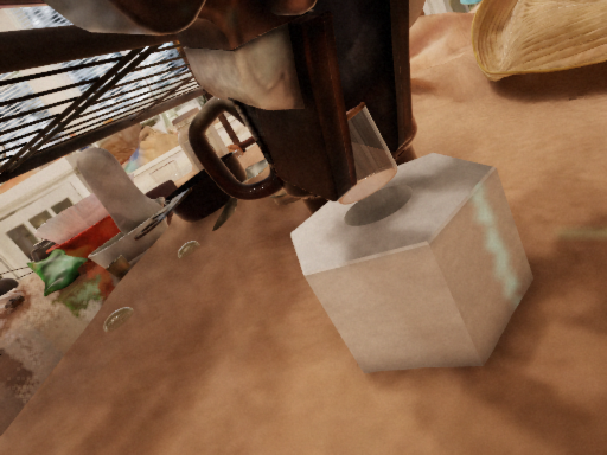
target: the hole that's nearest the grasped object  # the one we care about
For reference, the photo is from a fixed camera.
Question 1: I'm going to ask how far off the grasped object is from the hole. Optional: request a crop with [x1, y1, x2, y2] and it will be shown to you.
[300, 110, 450, 260]
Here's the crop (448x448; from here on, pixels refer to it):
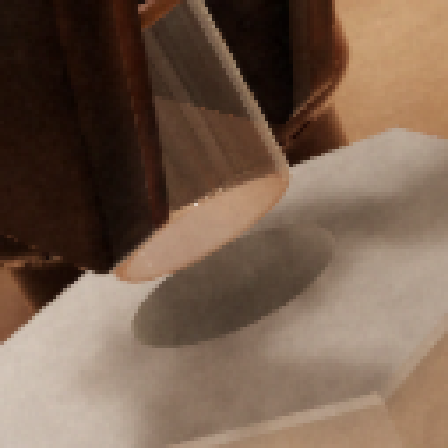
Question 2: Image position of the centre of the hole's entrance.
(229, 283)
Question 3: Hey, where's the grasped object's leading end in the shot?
(203, 228)
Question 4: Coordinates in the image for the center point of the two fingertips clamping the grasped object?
(132, 141)
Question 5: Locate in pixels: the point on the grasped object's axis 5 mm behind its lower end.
(175, 180)
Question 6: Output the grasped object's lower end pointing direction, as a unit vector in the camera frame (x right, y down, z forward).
[0.55, 0.80, 0.25]
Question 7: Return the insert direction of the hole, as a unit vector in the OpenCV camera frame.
[0.47, 0.81, 0.34]
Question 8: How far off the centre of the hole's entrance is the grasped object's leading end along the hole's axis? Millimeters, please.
6 mm
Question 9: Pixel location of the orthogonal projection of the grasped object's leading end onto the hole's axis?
(203, 228)
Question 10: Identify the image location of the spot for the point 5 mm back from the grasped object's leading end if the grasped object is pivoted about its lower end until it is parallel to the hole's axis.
(180, 179)
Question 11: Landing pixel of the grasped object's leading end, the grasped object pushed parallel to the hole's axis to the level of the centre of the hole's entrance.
(229, 283)
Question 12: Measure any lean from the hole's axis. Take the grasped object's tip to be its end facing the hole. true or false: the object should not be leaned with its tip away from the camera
false
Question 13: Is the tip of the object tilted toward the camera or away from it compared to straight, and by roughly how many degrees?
Toward the camera, 4°
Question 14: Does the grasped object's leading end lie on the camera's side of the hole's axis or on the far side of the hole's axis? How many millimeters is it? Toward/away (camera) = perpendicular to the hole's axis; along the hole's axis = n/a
0 mm
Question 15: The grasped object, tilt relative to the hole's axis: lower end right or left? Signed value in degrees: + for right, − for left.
5
